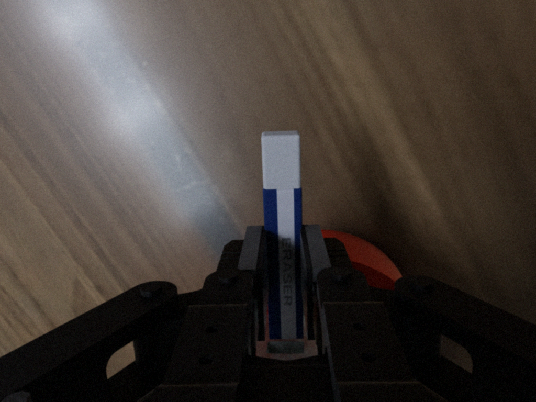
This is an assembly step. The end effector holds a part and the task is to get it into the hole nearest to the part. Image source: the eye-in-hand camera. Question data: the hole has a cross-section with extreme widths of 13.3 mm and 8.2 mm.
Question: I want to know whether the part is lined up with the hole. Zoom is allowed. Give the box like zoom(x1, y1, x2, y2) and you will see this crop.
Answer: zoom(190, 200, 350, 360)
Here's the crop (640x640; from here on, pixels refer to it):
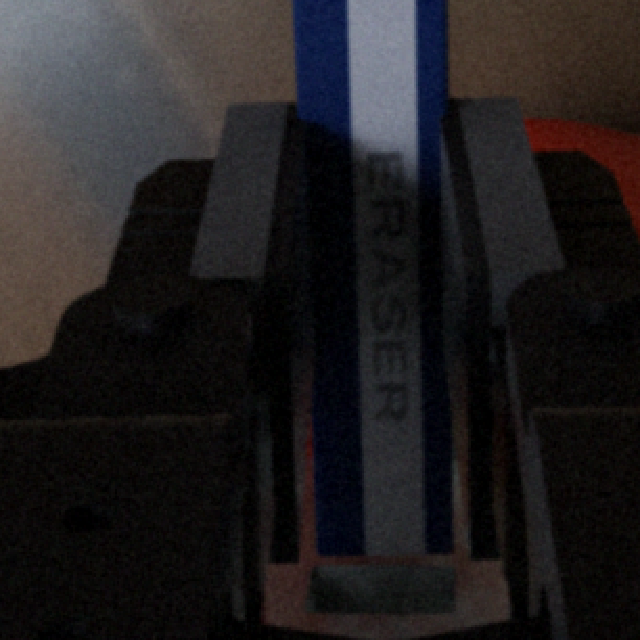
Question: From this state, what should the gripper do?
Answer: Tilt the part's back end 9° away from the camera, pivoting on its leading end. Roll it 4° clockwise, as seen from its back end. Shift the part 4 mm towards the camera. Then push it straight in.
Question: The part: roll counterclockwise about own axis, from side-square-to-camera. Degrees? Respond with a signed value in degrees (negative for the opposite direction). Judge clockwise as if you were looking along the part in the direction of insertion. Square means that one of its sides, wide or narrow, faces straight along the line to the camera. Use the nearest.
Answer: 0
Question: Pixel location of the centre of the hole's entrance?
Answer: x=381, y=589
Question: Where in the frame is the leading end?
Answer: x=384, y=533
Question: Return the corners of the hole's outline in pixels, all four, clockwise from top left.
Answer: x=311, y=565, x=455, y=565, x=454, y=614, x=303, y=613
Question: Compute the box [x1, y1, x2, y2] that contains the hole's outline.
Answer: [303, 565, 455, 614]
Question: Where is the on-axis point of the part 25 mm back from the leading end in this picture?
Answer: x=377, y=296
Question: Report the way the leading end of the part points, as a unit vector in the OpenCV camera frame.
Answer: [0.04, 0.93, 0.37]
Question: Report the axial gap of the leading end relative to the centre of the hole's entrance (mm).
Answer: 3
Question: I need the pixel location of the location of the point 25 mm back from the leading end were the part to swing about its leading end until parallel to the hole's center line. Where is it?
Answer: x=374, y=277
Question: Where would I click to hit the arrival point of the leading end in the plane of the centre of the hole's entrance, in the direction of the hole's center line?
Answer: x=385, y=565
